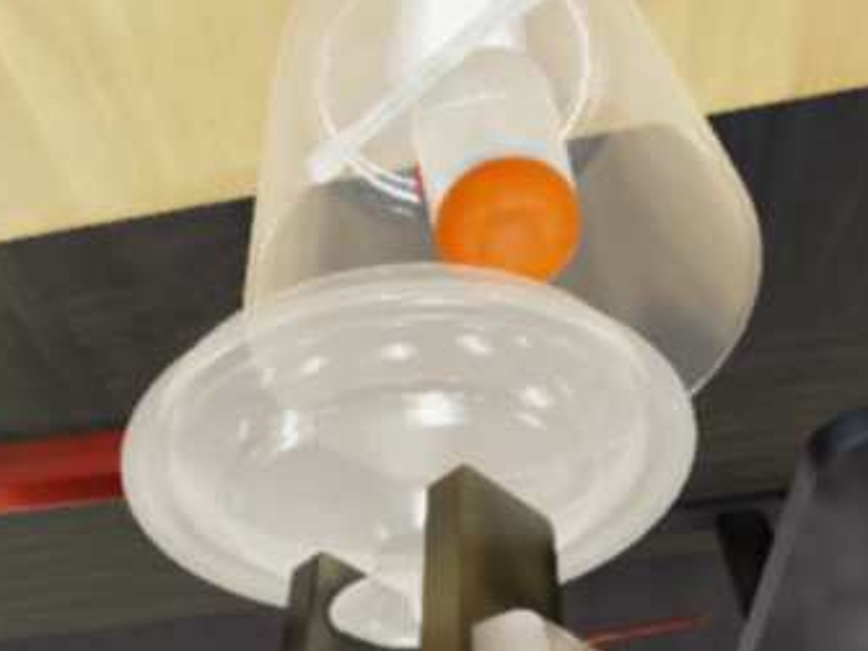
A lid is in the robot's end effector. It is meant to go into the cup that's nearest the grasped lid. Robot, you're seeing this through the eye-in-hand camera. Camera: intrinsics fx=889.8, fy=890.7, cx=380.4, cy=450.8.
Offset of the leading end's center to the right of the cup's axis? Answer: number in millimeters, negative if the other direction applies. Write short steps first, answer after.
Leading end at (405, 441), cup at (499, 327)
Gap along the axis ≈ 15.8 mm
Pushed straight in, it lands at (400, 376)
Its miss has a component of 104.4 px left
Scale that way ≈ 5.53 px/mm
Offset = 104.4 / 5.53 = 18.9 mm
=> -18.9

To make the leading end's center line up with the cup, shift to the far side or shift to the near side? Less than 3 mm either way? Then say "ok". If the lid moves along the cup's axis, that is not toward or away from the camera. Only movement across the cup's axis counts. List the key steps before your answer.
Leading end at (405, 441), cup at (499, 327)
Gap along the axis ≈ 15.8 mm
Pushed straight in, it lands at (400, 376)
Its miss has a component of 35.2 px to the far side
Scale that way ≈ 3.94 px/mm
Offset = 35.2 / 3.94 = 8.9 mm
=> Near side

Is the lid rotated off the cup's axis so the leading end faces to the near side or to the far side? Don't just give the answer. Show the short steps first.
If it were straight, the lid would be seen about 50° from end-on
It's seen about 54° from end-on
Its rear end leans 54 - 50 = 4° to the far side, so its leading end points to the near side
=> Near side

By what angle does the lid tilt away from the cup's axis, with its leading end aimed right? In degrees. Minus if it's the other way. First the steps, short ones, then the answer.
Leading end at (405, 441)
30 mm back along its center line: (417, 597)
If it were straight, that would be at (416, 591)
The difference has a component of 0.7 px left
At about 6.47 px/mm, that's 0.7 / 6.47 = 0.1 mm
Its rear end leans asin(0.1 / 30) = 0° that way
=> 0
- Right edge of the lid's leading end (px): (647, 410)
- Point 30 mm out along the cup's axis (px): (523, 459)
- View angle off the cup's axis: 44°
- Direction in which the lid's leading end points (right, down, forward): [-0.05, -0.81, 0.58]
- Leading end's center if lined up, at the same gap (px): (511, 392)
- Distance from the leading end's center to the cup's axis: 20.9 mm
